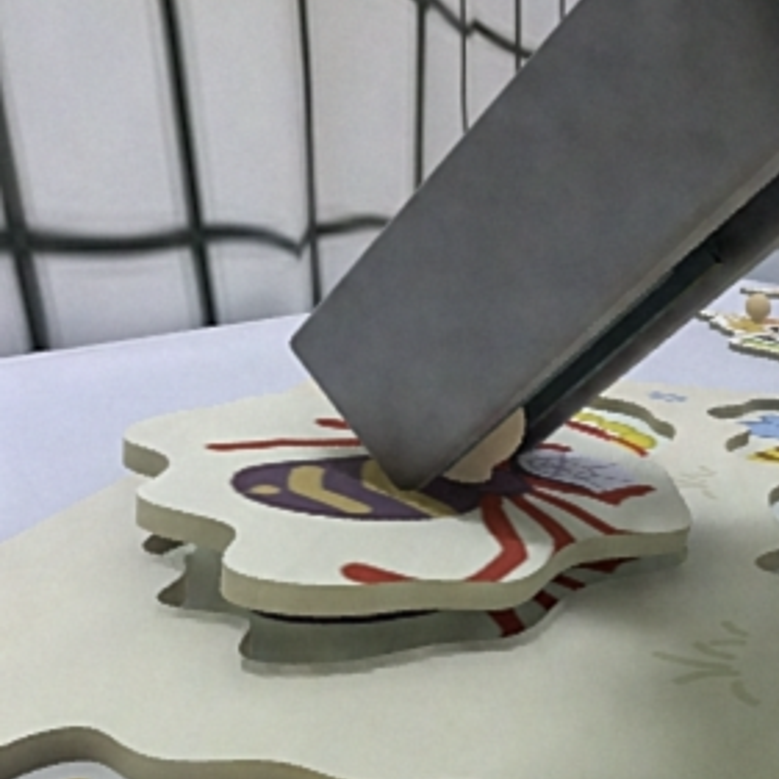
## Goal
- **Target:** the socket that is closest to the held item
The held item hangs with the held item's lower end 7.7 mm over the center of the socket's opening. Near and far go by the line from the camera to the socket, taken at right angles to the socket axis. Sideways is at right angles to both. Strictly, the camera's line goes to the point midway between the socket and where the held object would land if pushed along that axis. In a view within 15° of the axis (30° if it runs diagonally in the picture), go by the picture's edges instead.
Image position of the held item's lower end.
(442, 498)

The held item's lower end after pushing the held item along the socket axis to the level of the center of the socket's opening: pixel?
(442, 552)

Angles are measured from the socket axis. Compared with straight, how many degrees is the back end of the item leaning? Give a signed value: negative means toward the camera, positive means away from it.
-4°

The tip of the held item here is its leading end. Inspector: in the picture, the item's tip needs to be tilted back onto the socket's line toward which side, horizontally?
Right

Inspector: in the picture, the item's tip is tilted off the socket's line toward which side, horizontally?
Left

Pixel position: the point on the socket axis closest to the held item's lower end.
(448, 489)

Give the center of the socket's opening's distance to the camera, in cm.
13.3 cm

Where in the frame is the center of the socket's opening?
(448, 541)

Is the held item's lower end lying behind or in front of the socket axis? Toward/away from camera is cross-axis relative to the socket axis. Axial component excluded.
in front

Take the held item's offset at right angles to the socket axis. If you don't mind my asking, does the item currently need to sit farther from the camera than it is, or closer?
farther

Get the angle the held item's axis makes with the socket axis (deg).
8°
